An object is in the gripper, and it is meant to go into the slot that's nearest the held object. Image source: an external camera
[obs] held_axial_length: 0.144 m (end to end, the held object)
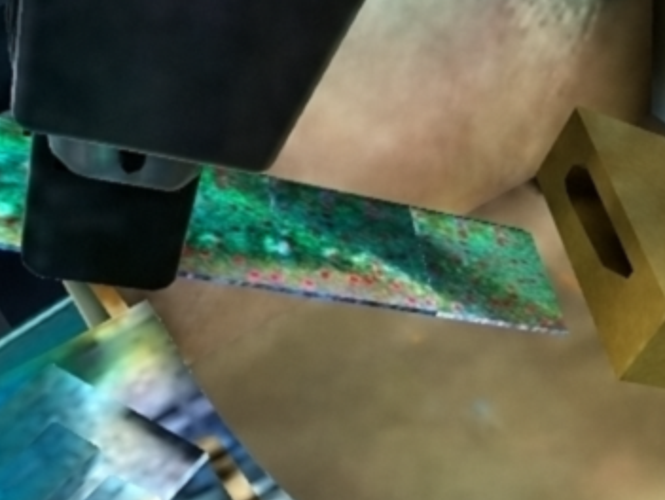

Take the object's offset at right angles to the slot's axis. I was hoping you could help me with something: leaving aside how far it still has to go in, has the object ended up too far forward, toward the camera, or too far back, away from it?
back

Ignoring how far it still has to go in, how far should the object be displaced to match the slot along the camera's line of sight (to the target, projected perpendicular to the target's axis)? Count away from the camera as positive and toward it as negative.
-9 mm

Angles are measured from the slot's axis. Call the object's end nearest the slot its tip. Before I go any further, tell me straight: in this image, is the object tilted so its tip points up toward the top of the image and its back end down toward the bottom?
Yes

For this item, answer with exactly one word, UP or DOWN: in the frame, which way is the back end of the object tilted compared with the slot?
DOWN

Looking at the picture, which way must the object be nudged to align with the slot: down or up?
Up
